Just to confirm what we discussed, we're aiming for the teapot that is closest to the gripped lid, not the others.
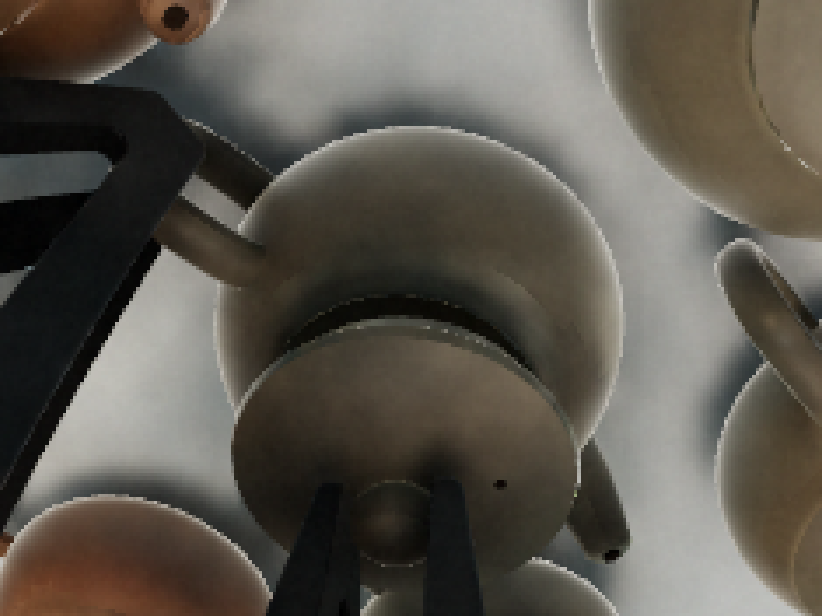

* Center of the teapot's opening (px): (404,416)
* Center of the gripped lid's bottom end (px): (408,433)
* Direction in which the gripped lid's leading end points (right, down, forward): [0.04, -0.68, 0.73]
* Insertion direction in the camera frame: [0.04, -0.66, 0.75]
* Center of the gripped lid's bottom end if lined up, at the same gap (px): (399,451)
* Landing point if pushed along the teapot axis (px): (413,398)

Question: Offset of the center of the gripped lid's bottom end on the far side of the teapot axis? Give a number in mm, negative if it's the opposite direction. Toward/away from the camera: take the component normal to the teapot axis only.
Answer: -4

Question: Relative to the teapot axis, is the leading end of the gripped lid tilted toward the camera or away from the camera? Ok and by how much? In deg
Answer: Toward, 1°

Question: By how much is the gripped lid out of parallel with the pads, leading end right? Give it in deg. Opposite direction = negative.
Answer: 0
